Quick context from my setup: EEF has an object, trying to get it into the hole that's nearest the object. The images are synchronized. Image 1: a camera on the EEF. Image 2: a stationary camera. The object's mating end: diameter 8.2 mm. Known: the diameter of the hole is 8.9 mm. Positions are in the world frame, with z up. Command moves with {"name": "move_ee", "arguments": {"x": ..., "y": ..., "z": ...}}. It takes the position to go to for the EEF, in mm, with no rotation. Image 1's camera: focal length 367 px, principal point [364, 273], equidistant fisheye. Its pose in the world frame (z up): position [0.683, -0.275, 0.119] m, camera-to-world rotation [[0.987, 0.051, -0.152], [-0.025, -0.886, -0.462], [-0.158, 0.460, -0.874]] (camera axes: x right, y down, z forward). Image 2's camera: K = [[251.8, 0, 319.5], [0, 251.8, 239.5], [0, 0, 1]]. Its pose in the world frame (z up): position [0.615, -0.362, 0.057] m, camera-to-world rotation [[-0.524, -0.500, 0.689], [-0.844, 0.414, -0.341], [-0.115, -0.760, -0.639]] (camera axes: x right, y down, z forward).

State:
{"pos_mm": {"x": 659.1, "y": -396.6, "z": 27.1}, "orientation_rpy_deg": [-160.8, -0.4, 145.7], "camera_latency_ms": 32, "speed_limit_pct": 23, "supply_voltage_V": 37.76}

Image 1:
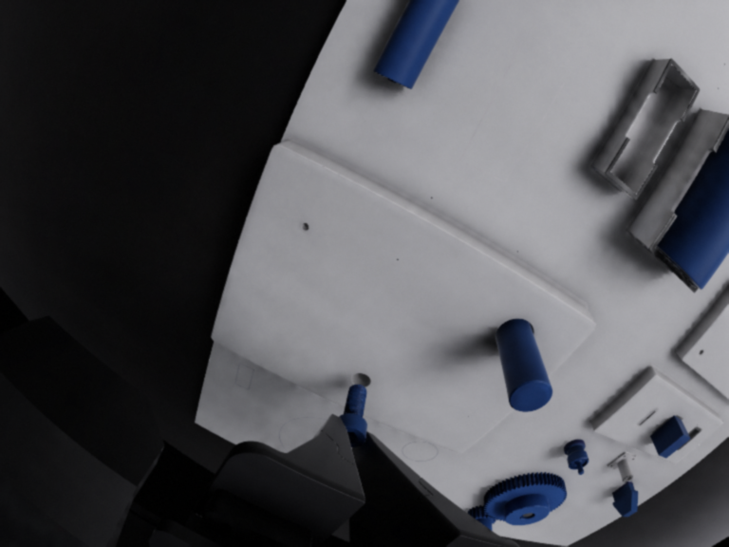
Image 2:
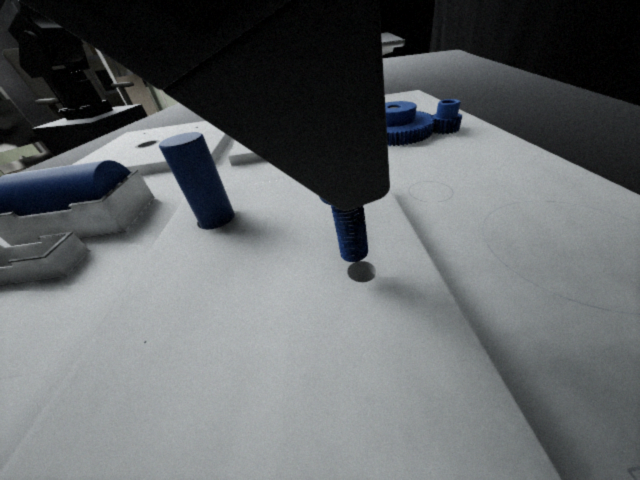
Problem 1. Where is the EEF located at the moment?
{"x": 659.1, "y": -396.6, "z": 27.1}
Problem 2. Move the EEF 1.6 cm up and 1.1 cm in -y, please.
{"name": "move_ee", "arguments": {"x": 659.1, "y": -407.6, "z": 43.1}}
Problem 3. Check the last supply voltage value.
37.76 V
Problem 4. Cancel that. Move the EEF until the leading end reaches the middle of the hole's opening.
{"name": "move_ee", "arguments": {"x": 658.8, "y": -399.1, "z": 17.8}}
